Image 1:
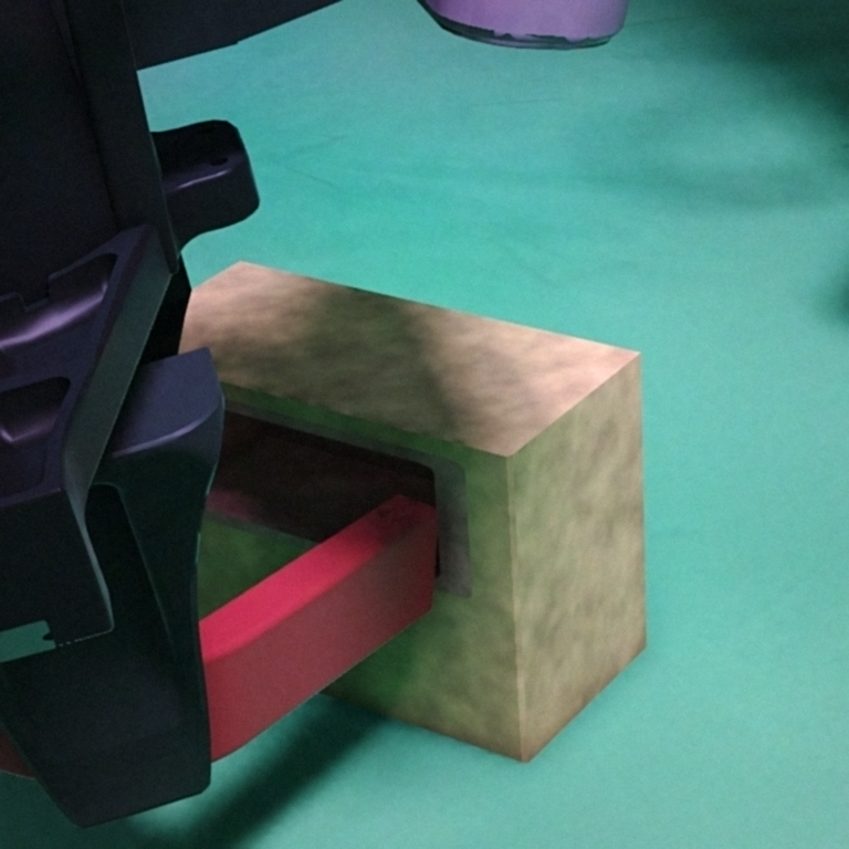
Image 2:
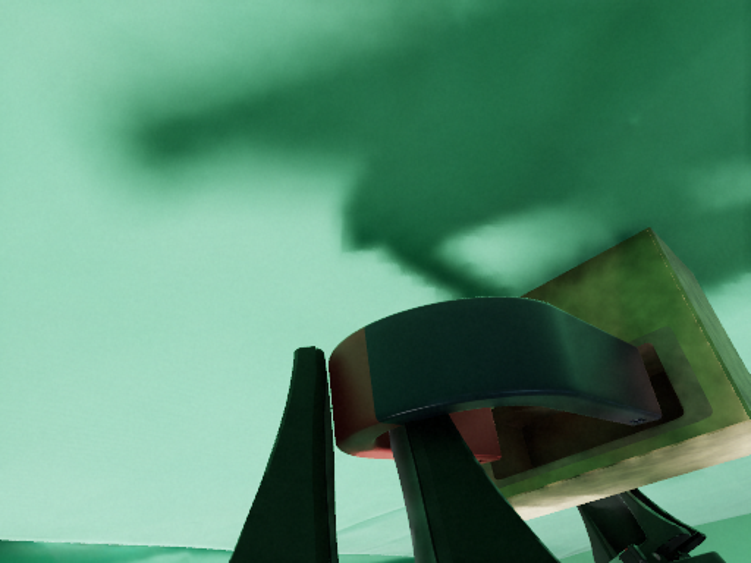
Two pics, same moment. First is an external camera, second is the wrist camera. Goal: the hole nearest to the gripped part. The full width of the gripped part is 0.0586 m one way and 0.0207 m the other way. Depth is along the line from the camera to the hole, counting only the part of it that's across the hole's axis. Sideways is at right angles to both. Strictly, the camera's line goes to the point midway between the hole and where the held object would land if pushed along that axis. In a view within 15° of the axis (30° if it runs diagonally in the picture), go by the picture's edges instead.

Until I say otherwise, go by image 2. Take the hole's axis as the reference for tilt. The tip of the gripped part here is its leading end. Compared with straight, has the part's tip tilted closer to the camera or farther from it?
Farther from the camera.
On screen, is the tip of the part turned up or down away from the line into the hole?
up
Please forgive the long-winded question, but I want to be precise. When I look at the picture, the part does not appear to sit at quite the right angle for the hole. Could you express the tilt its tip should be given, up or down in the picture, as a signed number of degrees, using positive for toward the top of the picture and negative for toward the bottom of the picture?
-4°
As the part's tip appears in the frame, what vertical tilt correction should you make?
Tip tilted down
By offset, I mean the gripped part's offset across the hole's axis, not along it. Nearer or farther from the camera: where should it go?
nearer
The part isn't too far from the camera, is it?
Yes, it is.
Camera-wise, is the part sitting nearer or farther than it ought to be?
farther
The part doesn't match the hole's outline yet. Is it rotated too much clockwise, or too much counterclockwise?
It's rotated too much clockwise.
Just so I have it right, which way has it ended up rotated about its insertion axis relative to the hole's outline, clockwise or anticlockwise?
Clockwise
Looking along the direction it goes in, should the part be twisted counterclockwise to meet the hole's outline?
Yes.
